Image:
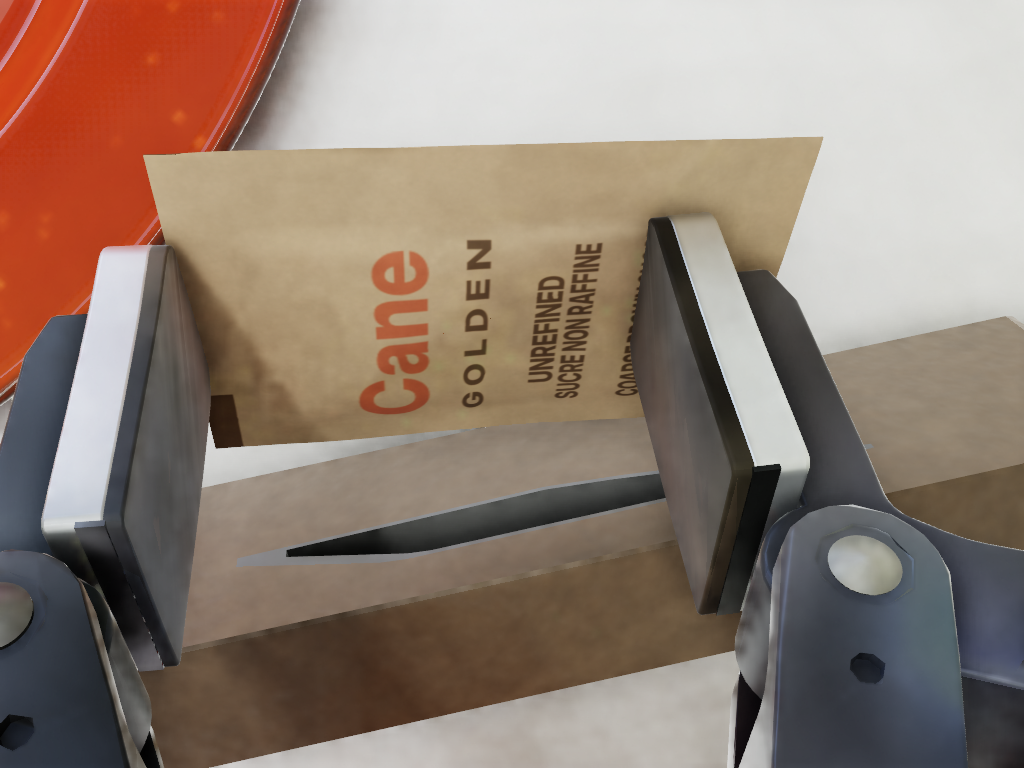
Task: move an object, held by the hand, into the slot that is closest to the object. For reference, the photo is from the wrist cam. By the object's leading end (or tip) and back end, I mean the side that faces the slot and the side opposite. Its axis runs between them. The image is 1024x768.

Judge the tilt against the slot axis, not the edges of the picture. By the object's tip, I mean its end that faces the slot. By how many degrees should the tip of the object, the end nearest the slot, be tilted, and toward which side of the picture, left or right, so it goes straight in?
10° to the right
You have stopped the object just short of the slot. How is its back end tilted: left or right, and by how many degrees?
Right, 10°
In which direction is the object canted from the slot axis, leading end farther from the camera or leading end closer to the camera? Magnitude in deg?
Farther, 22°
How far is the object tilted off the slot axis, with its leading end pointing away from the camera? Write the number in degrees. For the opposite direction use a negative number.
22
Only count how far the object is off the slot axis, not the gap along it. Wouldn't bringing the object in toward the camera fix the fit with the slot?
Yes
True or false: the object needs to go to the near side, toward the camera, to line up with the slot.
True
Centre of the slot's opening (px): (553, 504)
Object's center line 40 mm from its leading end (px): (494, 165)
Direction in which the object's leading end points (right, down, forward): [-0.05, 0.66, 0.75]
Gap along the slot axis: 12.4 mm
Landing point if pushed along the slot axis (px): (499, 510)
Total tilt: 24°
